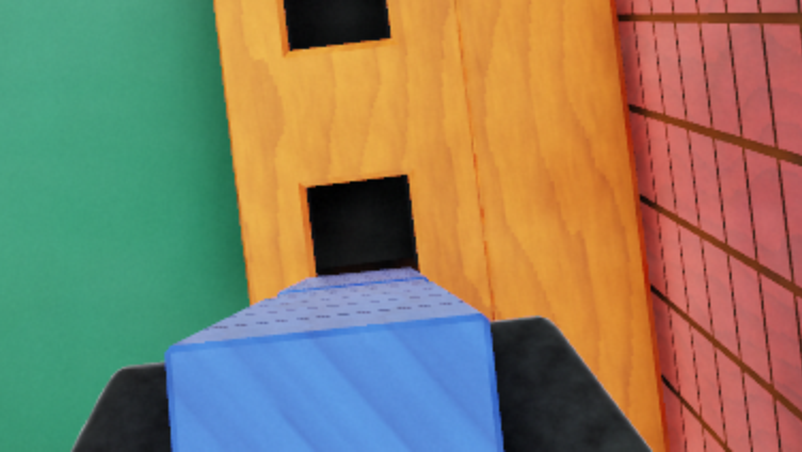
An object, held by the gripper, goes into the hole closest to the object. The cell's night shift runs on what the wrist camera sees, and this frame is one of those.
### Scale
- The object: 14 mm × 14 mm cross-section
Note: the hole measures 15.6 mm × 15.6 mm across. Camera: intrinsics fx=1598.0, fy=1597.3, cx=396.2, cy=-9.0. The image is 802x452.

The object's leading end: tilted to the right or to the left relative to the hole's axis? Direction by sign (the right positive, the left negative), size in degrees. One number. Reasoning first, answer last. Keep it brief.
Leading end at (364, 327)
50 mm back along its center line: (361, 353)
If it were straight, that would be at (374, 427)
The difference has a component of 13.0 px to the left
At about 10.25 px/mm, that's 13.0 / 10.25 = 1.3 mm
Its tail end leans asin(1.3 / 50) = 1° that way, so its leading end points to the right
=> 1
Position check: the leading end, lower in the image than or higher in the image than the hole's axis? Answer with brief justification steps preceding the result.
Leading end at (364, 327), hole at (363, 232)
Gap along the axis ≈ 33.0 mm
Pushed straight in, it lands at (360, 284)
Its miss has a component of 51.8 px toward the bottom of the picture
Scale that way ≈ 6.71 px/mm
Offset = 51.8 / 6.71 = 7.7 mm
=> lower
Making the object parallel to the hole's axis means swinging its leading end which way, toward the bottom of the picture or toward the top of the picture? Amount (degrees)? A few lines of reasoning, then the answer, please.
Leading end at (364, 327)
50 mm back along its center line: (361, 353)
If it were straight, that would be at (374, 427)
The difference has a component of 72.4 px toward the top of the picture
At about 10.29 px/mm, that's 72.4 / 10.29 = 7.0 mm
Its tail end leans asin(7.0 / 50) = 8° that way, so its leading end points toward the bottom of the picture
=> 8° up
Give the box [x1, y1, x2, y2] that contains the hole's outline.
[302, 171, 424, 294]
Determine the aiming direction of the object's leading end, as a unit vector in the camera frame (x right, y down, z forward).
[-0.01, 0.16, 0.99]
